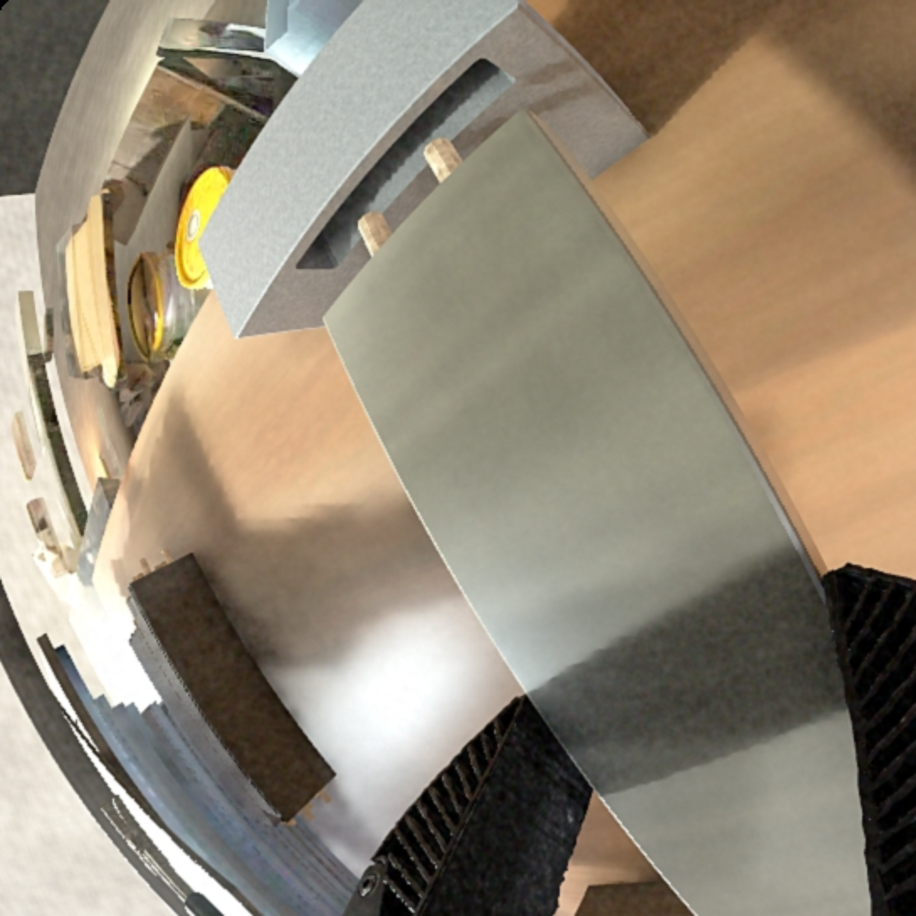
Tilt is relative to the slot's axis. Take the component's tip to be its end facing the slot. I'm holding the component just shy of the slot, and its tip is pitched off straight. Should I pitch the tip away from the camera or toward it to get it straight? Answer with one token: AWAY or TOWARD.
TOWARD
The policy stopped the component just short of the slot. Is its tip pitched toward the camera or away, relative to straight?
Its tip is pitched away from the camera.
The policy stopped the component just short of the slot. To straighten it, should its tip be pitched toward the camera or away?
Its tip should be pitched toward the camera.
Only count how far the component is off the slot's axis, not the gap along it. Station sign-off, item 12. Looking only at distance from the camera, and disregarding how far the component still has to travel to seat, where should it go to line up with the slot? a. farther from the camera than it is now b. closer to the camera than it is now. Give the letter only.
a
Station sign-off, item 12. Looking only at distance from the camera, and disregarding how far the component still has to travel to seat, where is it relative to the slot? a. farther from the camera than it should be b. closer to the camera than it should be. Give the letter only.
b
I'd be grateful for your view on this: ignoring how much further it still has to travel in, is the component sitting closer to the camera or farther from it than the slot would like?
closer
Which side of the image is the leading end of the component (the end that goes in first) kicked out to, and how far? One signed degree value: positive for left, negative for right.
-2°
